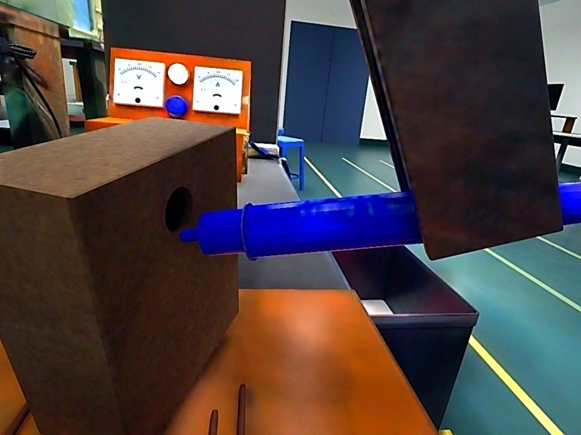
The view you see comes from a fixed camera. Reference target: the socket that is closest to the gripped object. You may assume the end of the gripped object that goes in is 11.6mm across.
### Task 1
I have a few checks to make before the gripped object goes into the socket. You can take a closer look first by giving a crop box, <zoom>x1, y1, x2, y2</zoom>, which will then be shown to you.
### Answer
<zoom>20, 110, 310, 400</zoom>
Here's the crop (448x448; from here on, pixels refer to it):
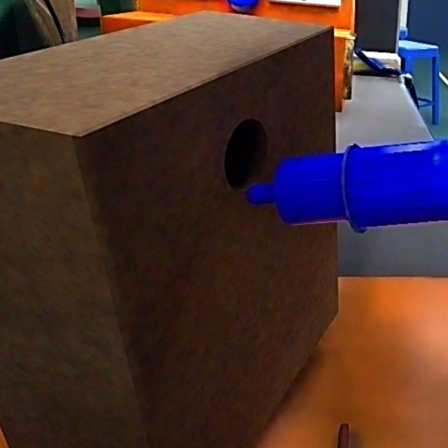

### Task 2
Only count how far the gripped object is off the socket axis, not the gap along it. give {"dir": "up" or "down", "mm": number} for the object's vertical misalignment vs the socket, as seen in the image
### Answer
{"dir": "down", "mm": 7.3}

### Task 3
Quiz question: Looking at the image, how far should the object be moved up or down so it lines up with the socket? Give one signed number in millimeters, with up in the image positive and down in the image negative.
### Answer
+7.3 mm

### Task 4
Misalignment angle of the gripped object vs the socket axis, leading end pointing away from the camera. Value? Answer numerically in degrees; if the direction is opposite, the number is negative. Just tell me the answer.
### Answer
-1

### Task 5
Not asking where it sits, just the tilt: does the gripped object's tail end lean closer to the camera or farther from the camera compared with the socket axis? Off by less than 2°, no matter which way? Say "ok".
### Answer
ok

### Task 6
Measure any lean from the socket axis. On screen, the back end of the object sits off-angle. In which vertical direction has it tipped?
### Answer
Up

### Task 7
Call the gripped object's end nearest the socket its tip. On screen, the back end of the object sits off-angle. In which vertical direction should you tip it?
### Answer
Down

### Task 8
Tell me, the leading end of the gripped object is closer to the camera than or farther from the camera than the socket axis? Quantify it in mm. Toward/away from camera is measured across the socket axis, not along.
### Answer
closer, 4.9 mm

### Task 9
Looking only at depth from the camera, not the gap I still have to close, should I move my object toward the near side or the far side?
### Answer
Toward the far side.

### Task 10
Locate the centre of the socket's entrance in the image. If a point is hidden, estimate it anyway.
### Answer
(247, 155)

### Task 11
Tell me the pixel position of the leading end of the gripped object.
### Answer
(247, 195)

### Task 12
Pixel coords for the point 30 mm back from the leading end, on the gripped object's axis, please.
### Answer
(411, 180)

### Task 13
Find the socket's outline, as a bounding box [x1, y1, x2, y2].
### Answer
[224, 118, 267, 191]

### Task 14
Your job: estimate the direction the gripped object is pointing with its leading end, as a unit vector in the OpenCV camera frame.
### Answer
[-0.98, 0.10, 0.19]

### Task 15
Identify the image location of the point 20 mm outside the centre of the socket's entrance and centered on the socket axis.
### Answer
(344, 173)

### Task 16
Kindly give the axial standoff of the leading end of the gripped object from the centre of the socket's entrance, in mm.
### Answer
4.8 mm

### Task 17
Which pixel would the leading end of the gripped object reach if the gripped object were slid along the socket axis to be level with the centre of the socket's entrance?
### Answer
(224, 190)

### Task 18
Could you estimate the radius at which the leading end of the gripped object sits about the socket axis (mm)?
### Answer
8.7 mm
